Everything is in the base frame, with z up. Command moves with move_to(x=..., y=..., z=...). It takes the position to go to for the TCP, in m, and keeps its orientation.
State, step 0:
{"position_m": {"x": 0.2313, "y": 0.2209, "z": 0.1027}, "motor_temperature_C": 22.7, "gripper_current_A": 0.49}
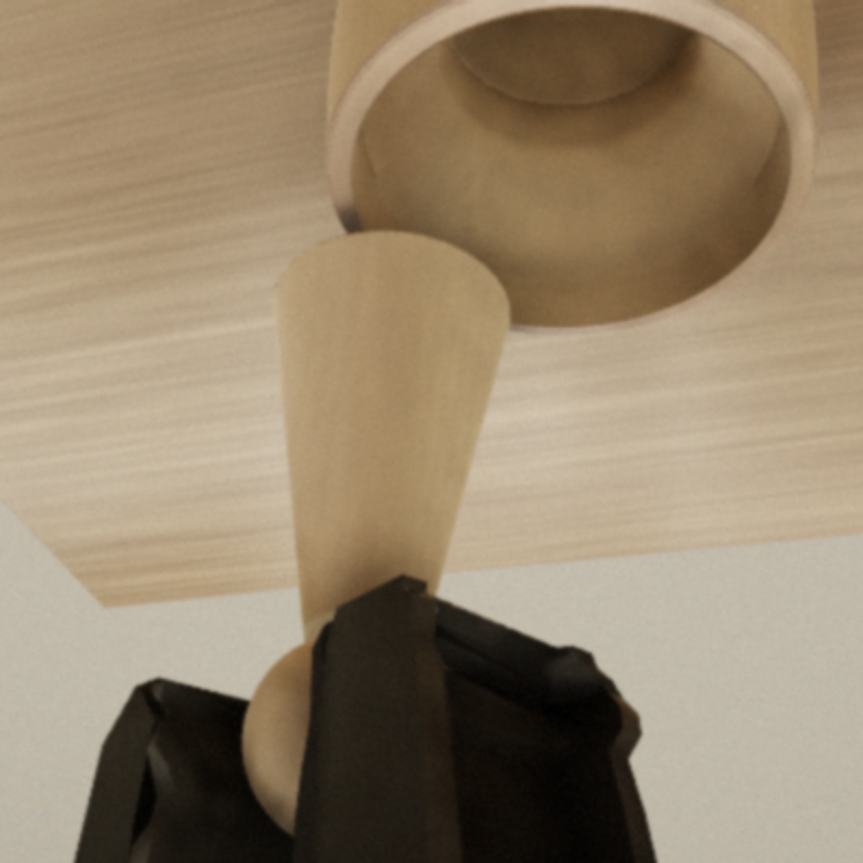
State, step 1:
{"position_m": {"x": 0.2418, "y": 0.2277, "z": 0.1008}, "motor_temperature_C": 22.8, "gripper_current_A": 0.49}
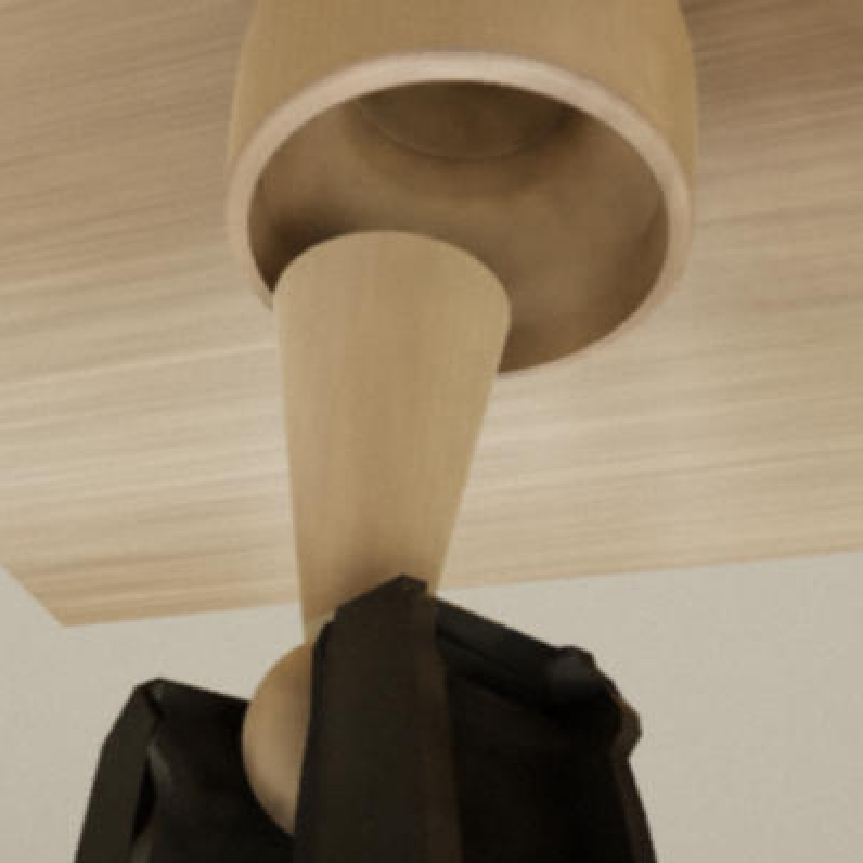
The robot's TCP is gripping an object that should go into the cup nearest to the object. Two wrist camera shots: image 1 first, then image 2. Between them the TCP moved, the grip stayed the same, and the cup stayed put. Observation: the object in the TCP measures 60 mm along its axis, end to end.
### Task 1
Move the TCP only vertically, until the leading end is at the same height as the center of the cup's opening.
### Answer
move_to(x=0.2418, y=0.2277, z=0.0980)

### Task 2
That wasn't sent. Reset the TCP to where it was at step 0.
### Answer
move_to(x=0.2313, y=0.2209, z=0.1027)

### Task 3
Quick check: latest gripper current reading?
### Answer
0.49 A
